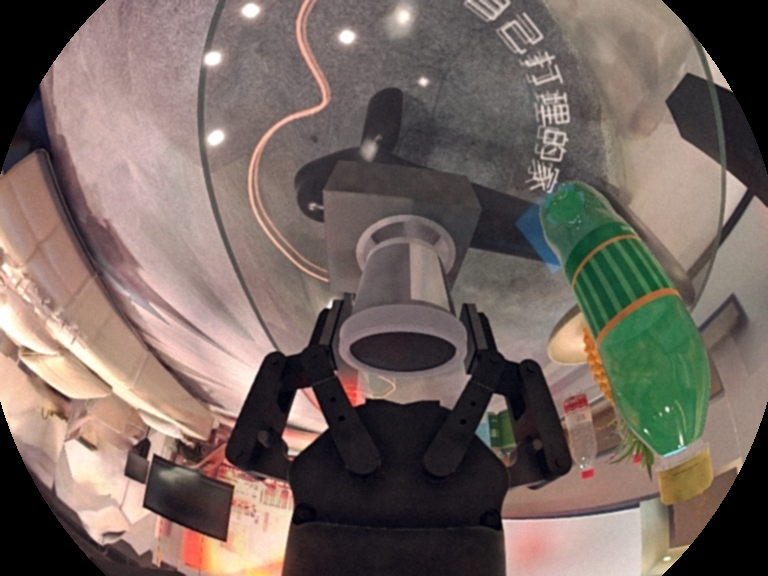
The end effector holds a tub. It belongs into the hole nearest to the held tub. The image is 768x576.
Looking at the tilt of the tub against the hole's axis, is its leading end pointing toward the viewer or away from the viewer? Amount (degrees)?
4 degrees toward
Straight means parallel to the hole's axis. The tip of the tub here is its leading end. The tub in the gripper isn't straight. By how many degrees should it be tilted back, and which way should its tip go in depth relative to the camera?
4°, tip away from the camera
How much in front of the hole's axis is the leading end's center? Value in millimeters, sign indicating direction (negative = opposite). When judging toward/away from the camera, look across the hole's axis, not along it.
0
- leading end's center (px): [404, 263]
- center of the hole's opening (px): [405, 257]
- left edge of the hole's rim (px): [363, 257]
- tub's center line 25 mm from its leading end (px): [404, 293]
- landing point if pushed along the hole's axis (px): [404, 257]
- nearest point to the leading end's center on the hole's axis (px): [405, 263]
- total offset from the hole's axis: 1 mm
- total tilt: 4 degrees
